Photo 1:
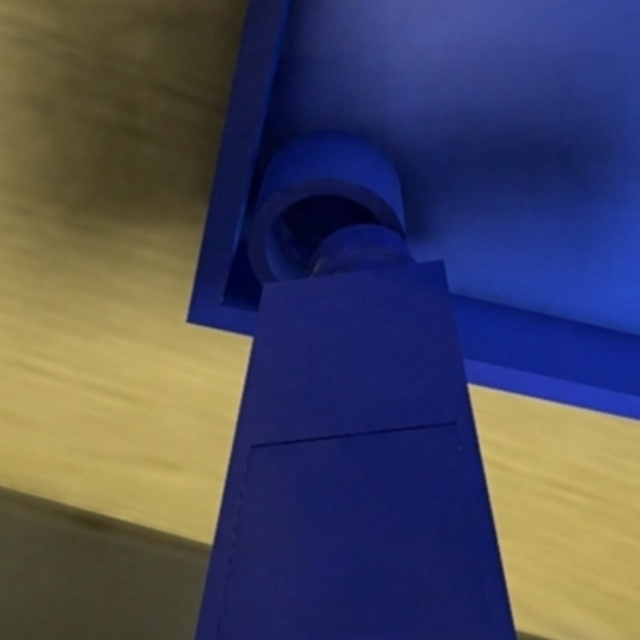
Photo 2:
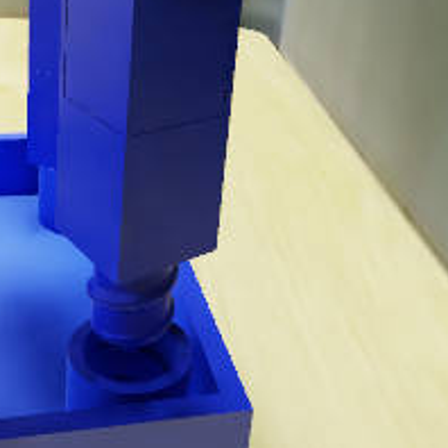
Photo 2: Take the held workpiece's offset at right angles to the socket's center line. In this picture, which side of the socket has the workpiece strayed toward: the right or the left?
It has strayed toward the left.

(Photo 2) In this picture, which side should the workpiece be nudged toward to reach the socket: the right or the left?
It should be nudged toward the right.

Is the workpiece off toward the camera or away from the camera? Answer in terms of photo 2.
away from the camera

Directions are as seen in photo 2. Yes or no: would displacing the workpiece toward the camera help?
Yes
